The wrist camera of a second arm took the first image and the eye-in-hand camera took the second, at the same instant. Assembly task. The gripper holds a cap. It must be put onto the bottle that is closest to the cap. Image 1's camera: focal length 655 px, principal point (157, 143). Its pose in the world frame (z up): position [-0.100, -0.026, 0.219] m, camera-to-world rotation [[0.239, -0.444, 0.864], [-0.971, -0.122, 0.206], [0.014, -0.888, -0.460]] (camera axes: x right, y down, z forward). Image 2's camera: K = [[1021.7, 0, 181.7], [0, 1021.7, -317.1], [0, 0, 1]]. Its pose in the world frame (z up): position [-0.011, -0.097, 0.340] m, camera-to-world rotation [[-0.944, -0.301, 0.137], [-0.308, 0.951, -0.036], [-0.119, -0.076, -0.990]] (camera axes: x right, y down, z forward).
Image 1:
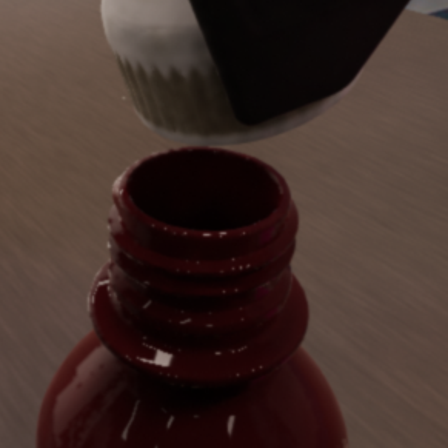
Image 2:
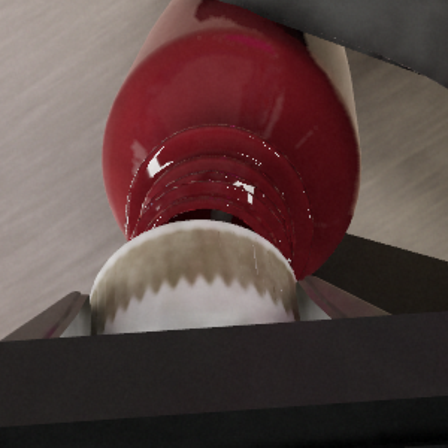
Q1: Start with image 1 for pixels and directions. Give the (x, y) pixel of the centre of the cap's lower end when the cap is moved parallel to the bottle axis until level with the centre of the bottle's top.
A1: (235, 183)
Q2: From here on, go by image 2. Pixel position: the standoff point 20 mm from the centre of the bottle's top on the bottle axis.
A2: (194, 350)
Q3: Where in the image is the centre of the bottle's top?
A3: (207, 278)
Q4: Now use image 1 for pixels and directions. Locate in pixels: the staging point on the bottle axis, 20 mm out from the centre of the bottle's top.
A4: (211, 49)
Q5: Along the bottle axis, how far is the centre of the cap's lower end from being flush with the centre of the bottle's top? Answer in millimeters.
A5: 17.3 mm
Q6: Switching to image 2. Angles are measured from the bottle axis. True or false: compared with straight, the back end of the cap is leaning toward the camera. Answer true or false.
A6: false
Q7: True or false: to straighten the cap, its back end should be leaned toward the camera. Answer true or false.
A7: true
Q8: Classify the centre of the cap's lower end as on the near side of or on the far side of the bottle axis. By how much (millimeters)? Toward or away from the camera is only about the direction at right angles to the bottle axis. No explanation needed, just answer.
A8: 4.3 mm to the near side
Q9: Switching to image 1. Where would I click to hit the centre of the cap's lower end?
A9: (244, 68)
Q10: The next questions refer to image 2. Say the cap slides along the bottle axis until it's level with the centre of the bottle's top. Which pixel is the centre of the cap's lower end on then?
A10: (205, 249)
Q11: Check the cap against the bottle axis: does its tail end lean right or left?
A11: Right
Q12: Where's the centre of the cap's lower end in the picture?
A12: (194, 306)
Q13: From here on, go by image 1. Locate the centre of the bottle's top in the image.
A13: (204, 185)
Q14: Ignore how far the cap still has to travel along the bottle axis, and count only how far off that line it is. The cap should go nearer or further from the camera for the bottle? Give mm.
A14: Nearer, 1.1 mm.
